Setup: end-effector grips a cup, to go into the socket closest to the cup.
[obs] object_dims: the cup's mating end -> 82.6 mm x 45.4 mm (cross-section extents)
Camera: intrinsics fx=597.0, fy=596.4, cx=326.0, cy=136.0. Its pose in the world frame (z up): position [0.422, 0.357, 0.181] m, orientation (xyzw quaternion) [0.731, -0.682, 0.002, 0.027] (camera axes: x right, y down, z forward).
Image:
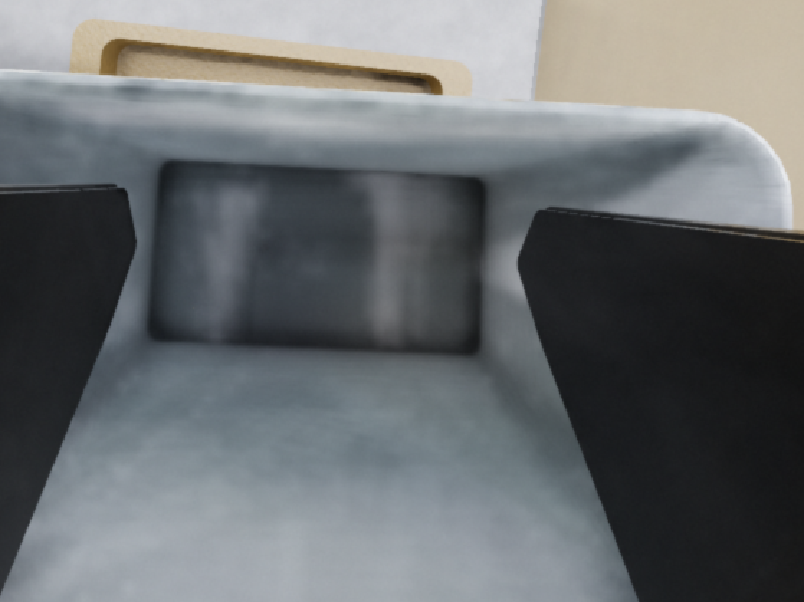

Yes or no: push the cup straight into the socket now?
No. Swing the cup's tail end 6° toward the bottom of the picture, pivoting on its leading end. Roll it 3° clockwise, as seen from its tail end. Move the cup 13.3 mm left and 25.9 mm toward the top of the picture. Then guide it straight in.

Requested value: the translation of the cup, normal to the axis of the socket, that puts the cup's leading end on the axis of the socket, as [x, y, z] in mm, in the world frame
[24.9, 15.1, 0.0]

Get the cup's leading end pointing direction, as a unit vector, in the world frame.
[-0.11, -0.01, -0.99]

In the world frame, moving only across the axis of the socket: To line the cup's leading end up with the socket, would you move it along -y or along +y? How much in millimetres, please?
+y, 15.1 mm
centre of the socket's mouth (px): [265, 152]
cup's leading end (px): [318, 256]
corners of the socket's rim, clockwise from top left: [102, 36], [444, 76], [422, 265], [83, 230]
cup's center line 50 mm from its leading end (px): [325, 294]
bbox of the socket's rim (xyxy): [83, 36, 444, 265]
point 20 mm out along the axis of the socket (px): [259, 158]
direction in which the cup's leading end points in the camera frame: [-0.04, 0.07, 1.00]

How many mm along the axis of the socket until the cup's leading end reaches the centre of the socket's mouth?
Can't tell exactly when looking along the axis: roughly 0 to 10 mm. A side view would settle it.
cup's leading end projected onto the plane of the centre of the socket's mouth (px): [318, 254]
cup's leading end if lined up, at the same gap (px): [264, 153]
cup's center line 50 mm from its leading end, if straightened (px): [326, 327]
